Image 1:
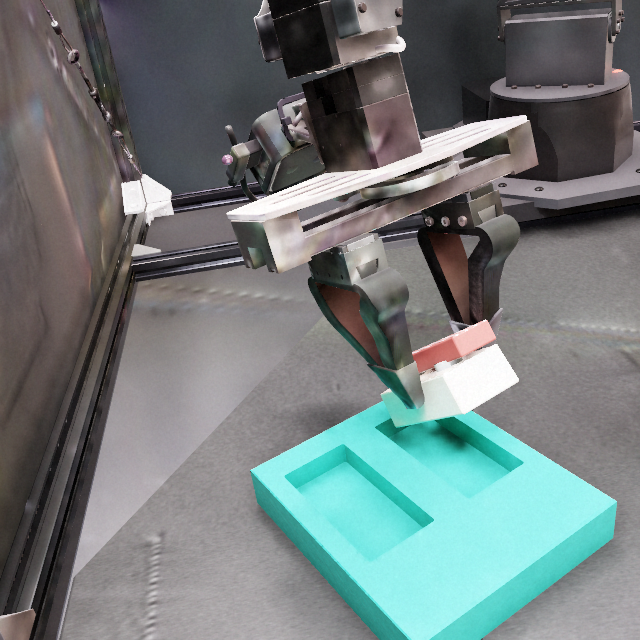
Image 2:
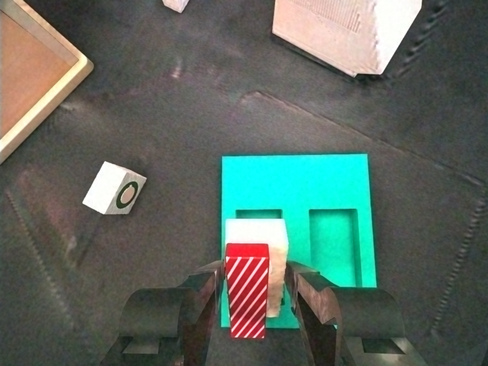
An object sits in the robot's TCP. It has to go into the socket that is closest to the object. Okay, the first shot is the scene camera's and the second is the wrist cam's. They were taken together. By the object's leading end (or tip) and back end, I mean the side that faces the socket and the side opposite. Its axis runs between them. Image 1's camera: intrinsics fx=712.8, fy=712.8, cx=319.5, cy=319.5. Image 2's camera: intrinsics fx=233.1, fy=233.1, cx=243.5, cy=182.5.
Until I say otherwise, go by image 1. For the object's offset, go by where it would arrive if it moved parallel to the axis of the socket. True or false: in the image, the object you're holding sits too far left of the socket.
False
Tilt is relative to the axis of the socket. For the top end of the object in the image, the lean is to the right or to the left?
left
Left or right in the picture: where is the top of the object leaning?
Left
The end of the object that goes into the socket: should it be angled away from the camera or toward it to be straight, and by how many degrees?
Away from the camera, 30.0°
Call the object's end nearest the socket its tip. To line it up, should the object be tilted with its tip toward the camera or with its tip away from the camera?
Tilt it 30.0° with its tip away from the camera.
